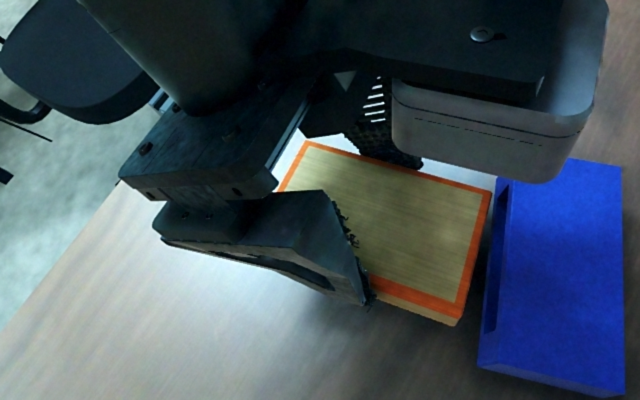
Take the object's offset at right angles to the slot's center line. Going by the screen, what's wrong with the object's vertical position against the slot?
It's low
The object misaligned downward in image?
Yes
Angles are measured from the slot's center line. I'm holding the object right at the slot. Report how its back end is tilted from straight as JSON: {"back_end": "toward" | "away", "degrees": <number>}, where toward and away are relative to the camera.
{"back_end": "away", "degrees": 7}
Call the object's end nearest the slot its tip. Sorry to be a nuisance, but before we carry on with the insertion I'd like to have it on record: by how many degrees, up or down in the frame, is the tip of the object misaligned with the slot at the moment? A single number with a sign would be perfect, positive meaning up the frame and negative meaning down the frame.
-6°
